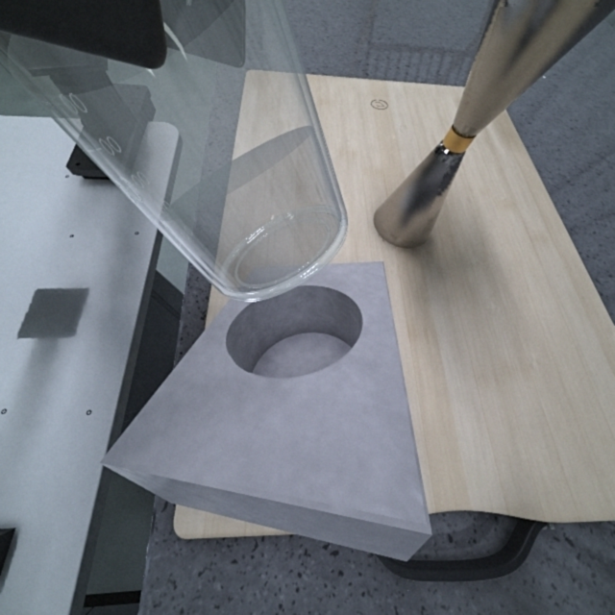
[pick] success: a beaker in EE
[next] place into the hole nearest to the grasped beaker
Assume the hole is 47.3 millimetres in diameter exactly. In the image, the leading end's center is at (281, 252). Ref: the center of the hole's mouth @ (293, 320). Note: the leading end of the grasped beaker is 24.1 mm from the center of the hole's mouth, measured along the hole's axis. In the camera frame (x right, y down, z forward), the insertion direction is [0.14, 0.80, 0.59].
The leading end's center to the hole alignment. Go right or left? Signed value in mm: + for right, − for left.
-1.3
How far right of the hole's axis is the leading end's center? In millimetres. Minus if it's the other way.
1.3
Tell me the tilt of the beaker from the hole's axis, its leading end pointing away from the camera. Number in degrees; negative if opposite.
6
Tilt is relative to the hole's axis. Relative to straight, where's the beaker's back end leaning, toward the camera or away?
It's leaning toward the camera.
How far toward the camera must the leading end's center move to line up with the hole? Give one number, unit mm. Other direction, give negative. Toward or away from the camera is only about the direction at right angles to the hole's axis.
3.3
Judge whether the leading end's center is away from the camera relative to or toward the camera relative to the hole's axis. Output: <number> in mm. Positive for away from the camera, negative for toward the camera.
3.3
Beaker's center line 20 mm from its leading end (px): (242, 185)
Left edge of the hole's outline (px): (226, 336)
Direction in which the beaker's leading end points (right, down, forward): [0.39, 0.64, 0.67]
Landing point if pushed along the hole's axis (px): (295, 314)
